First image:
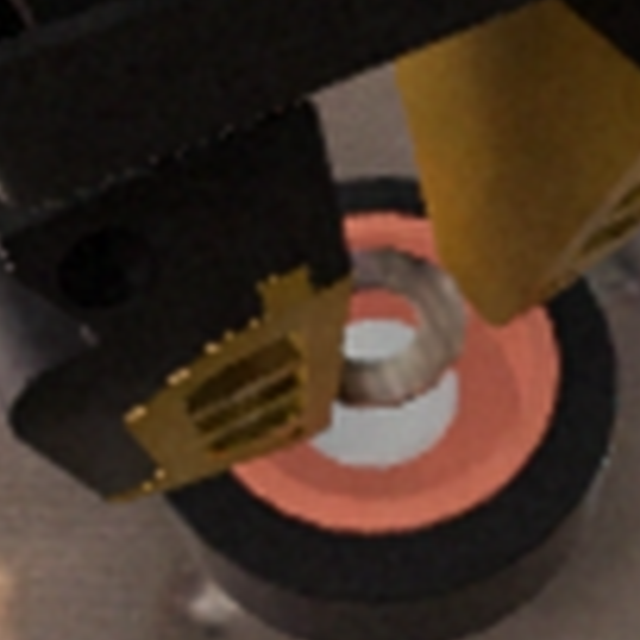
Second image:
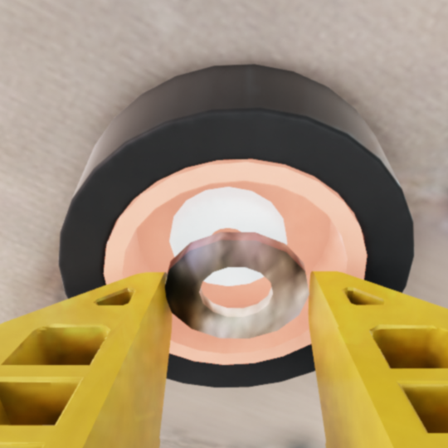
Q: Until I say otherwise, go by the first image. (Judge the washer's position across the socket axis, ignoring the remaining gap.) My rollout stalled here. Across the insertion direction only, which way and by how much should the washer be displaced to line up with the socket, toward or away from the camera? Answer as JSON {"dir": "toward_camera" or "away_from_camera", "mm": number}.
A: {"dir": "toward_camera", "mm": 1.9}
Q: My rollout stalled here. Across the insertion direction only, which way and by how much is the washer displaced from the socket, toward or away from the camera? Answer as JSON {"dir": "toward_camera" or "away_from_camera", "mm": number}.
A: {"dir": "away_from_camera", "mm": 1.9}
